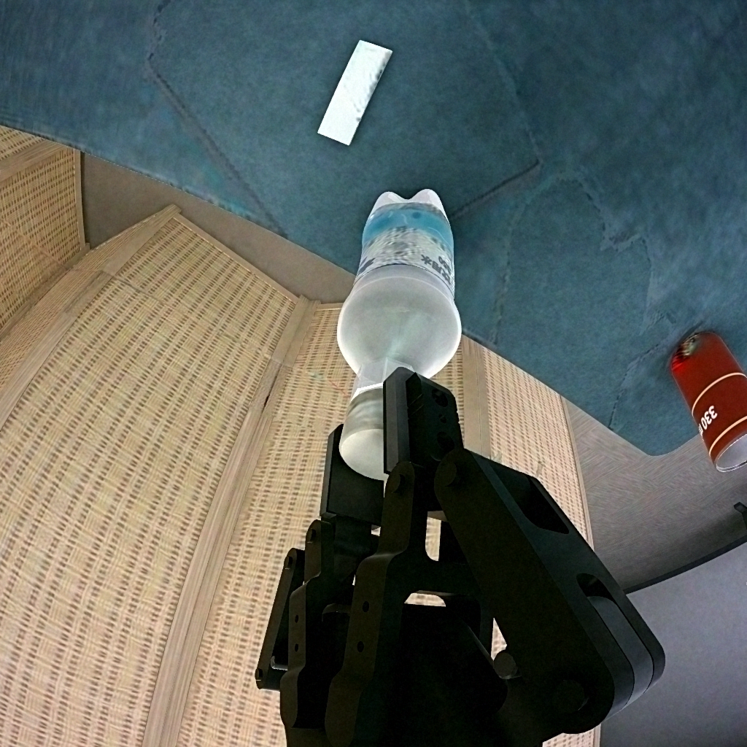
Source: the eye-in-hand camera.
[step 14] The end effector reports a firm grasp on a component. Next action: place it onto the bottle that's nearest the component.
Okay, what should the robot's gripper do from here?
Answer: Tilt the component's tail end 4° away from the camera, pivoting on its leading end. Shift the component 2.5 mm left. Then push it straight on.
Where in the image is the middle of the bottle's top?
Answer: (383,407)
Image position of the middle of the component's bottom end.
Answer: (389,420)
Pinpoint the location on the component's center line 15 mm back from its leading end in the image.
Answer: (383,452)
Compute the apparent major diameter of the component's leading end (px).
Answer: 86 px
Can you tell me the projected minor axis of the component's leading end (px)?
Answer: 58 px
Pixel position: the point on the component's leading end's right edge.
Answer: (431,426)
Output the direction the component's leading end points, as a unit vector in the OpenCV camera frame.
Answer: [0.14, -0.65, 0.75]
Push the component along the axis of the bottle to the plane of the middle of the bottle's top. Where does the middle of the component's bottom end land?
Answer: (390,409)
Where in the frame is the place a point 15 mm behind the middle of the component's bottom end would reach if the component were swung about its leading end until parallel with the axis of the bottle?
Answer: (384,454)
